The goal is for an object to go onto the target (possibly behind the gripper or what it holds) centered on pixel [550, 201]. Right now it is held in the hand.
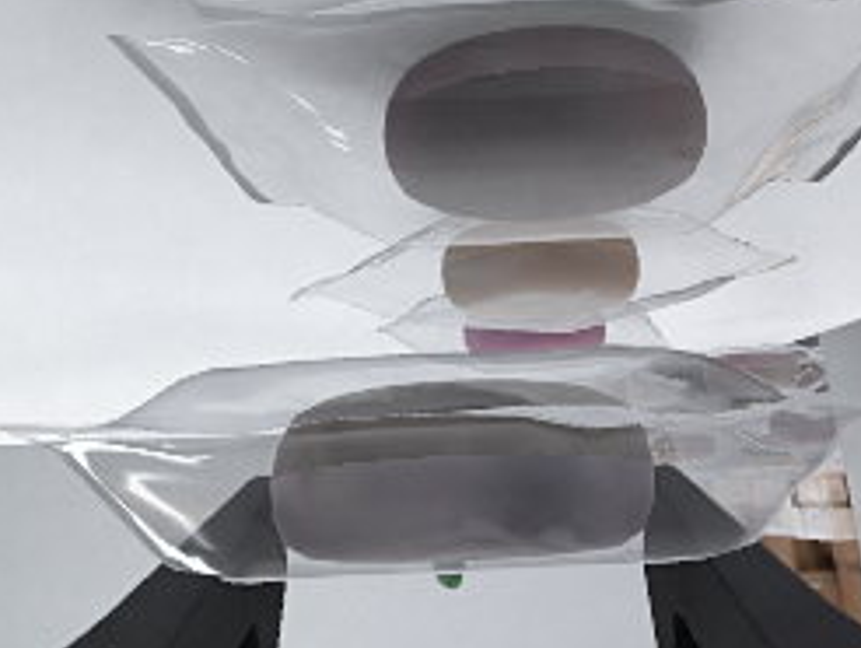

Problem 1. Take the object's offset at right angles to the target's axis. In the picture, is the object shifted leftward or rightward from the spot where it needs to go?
It's shifted leftward.
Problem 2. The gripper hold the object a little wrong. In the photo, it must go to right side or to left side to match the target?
Right side
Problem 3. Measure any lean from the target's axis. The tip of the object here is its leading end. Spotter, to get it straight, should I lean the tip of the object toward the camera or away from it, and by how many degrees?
Toward the camera, 4°
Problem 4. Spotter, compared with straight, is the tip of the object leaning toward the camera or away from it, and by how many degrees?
Away from the camera, 4°
